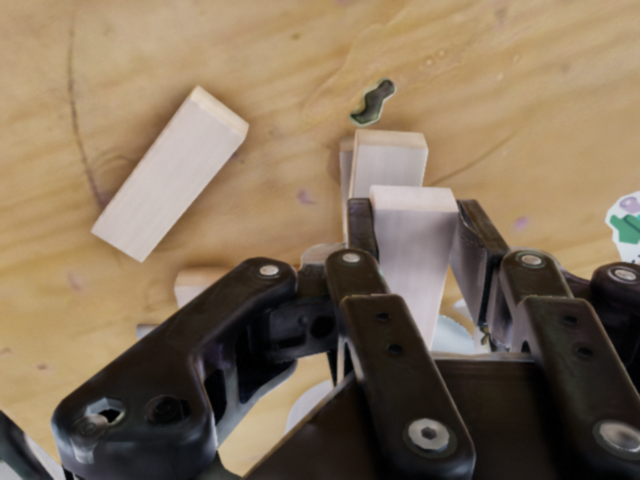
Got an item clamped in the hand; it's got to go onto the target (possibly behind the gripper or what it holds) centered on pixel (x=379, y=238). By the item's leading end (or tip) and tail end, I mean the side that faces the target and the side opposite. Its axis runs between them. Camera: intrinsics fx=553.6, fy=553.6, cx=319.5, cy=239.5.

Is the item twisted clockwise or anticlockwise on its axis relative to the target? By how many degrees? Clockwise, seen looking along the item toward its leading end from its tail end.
Anticlockwise, 1°

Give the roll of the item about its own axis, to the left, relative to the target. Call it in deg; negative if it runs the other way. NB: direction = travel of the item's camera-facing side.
1

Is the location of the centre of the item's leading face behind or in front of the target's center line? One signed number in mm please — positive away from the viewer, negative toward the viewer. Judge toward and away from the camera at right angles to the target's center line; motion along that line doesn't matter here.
1.9

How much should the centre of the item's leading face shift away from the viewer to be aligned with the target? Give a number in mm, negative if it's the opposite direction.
-1.9

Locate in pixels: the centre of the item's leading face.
[396, 283]

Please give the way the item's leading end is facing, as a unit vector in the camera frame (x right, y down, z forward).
[0.01, -0.56, 0.83]

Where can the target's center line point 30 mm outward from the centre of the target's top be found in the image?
[385, 289]

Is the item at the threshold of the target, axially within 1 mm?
No

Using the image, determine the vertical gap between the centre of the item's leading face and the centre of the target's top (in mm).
25.2 mm

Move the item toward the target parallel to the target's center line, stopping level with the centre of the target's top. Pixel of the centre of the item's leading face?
[390, 241]

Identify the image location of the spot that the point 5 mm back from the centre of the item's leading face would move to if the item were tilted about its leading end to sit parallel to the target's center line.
[397, 292]
